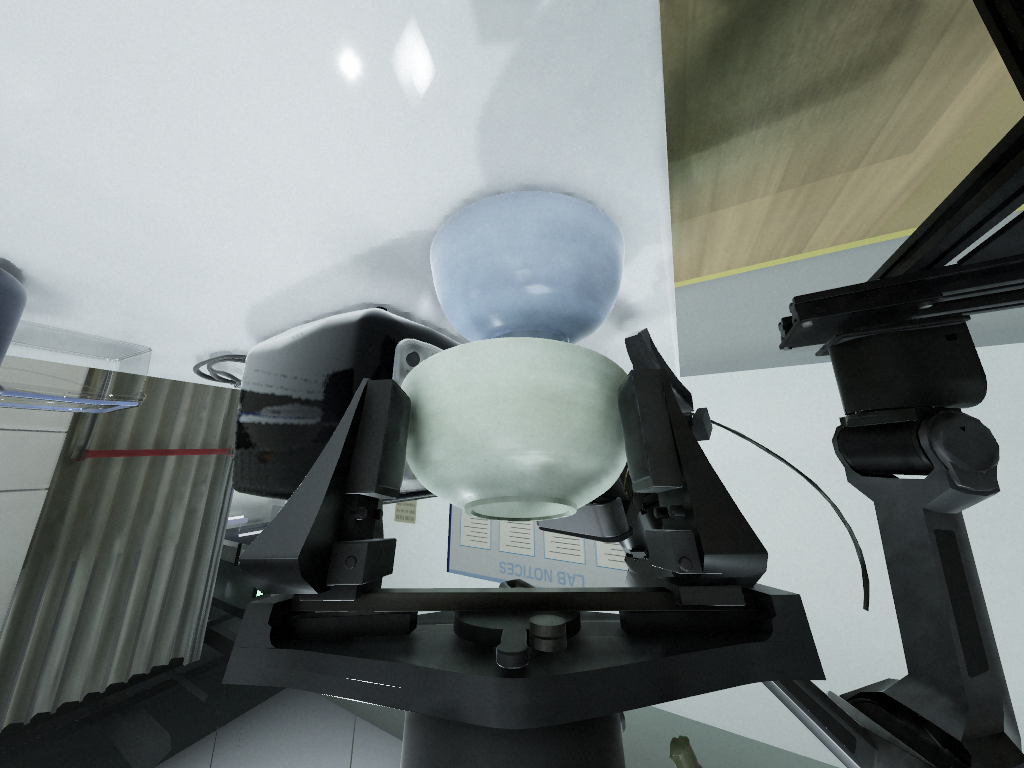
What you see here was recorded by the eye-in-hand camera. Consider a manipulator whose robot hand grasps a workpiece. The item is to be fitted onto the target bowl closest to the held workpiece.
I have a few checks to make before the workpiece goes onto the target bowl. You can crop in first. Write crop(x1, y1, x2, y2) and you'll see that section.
crop(320, 240, 680, 600)
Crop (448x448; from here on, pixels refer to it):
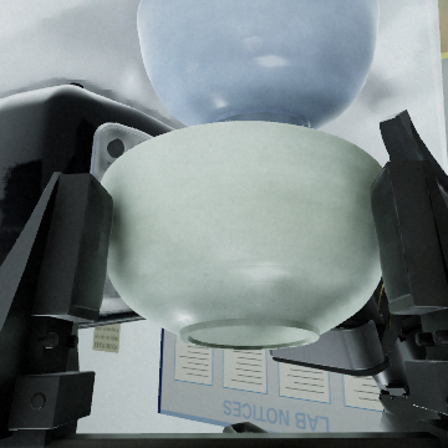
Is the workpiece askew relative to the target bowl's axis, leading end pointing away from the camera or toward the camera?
away
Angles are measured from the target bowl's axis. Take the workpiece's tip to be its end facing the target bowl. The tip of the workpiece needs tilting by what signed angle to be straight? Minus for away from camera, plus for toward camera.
+19°
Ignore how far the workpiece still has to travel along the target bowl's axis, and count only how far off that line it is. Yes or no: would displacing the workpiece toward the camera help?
No
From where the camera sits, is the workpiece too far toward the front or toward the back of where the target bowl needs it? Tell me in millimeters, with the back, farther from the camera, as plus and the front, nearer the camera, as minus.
-14.4 mm
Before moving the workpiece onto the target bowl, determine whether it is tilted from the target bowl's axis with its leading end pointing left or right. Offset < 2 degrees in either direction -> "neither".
neither
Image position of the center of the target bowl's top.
(258, 132)
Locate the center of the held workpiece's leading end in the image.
(245, 211)
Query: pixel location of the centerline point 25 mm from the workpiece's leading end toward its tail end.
(246, 262)
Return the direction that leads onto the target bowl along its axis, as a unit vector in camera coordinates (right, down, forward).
[0.00, -0.97, 0.23]
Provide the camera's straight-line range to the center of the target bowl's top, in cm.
20.5 cm
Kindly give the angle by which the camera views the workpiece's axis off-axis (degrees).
62
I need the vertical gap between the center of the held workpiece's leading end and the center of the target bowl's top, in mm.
44.9
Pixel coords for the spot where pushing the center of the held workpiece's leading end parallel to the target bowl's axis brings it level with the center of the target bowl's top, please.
(244, 122)
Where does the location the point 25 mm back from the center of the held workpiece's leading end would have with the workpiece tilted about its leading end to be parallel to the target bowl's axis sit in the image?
(245, 265)
